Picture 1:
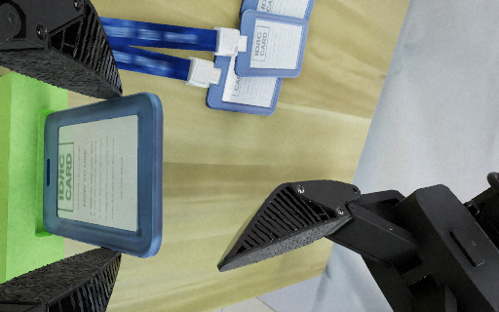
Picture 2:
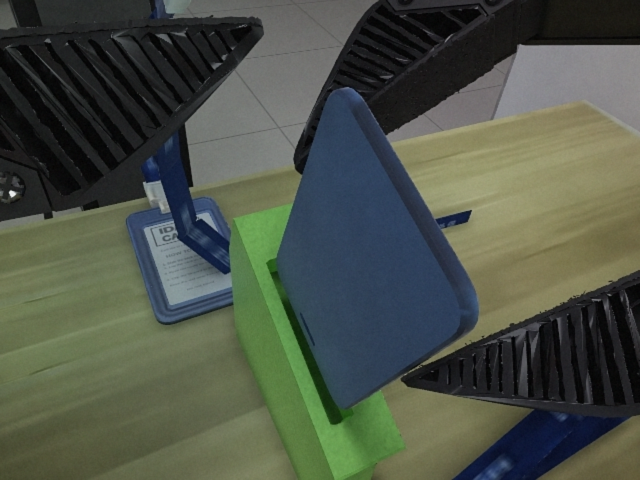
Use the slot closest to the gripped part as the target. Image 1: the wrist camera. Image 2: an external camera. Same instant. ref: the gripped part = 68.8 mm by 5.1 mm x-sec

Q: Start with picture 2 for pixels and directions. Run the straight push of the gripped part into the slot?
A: Yes. It's lined up and straight, so slide it straight in.
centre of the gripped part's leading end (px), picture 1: (47, 172)
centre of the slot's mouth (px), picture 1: (46, 172)
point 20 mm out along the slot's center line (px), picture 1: (61, 171)
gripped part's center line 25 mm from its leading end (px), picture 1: (65, 172)
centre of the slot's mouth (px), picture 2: (307, 334)
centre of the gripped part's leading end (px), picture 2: (309, 332)
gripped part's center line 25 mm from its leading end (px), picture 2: (322, 312)
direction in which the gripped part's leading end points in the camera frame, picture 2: [-0.21, 0.47, 0.86]
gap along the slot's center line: 1.9 mm
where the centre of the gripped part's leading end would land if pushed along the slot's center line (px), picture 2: (308, 334)
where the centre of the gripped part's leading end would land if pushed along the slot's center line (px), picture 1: (45, 172)
